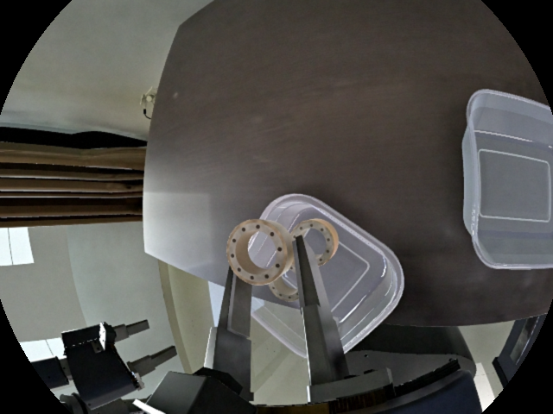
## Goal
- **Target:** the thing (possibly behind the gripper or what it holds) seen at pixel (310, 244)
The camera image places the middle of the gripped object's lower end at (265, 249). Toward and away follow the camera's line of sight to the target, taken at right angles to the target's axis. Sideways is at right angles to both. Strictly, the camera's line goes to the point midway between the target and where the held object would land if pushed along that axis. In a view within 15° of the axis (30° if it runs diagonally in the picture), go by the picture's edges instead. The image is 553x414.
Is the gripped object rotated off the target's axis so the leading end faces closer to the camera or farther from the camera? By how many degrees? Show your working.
Leading end at (265, 249)
10 mm back along its center line: (259, 251)
If it were straight, that would be at (257, 252)
The difference has a component of 2.5 px closer to the camera
At about 1.26 px/mm, that's 2.5 / 1.26 = 2.0 mm
Its back end leans asin(2.0 / 10) = 12° that way, so its leading end points farther from the camera
Answer: Farther, 12°

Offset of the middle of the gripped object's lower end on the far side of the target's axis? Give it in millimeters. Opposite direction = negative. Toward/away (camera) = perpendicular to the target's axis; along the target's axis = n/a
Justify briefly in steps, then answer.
Leading end at (265, 249), target at (310, 244)
Gap along the axis ≈ 44.8 mm
Pushed straight on, it lands at (292, 239)
Its miss has a component of 14.7 px farther from the camera
Scale that way ≈ 1.06 px/mm
Offset = 14.7 / 1.06 = 13.9 mm
Answer: 13.9

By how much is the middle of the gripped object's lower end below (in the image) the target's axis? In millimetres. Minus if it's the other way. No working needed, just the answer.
-9.8
